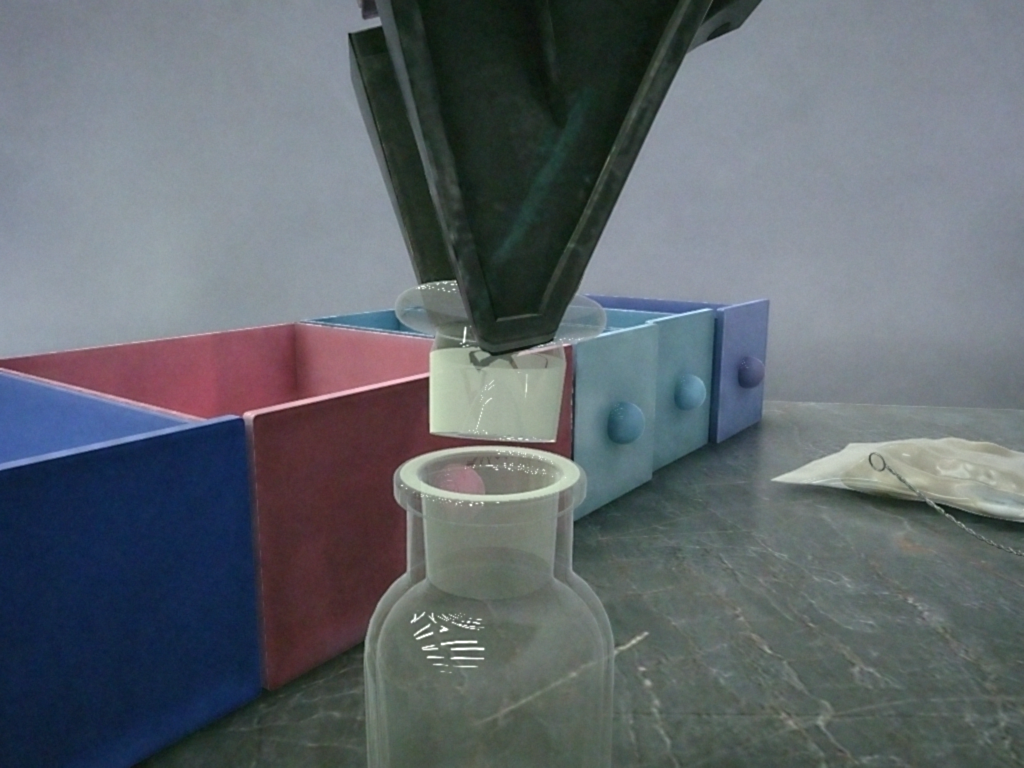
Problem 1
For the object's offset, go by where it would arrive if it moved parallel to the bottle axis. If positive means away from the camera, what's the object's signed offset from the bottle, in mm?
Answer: +2.0 mm
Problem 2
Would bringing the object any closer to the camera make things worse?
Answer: No
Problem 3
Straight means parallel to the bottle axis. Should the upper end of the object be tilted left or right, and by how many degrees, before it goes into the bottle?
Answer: Left, 3.8 degrees
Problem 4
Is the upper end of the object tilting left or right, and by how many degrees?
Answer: Right, 3.8 degrees
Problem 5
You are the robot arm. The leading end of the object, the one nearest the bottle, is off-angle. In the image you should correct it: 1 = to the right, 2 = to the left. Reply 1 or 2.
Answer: 1
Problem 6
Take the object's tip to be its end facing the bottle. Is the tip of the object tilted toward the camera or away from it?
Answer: toward
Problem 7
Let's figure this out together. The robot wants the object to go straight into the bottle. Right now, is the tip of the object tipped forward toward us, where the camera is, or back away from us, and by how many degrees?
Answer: Forward toward us, 17.8 degrees.
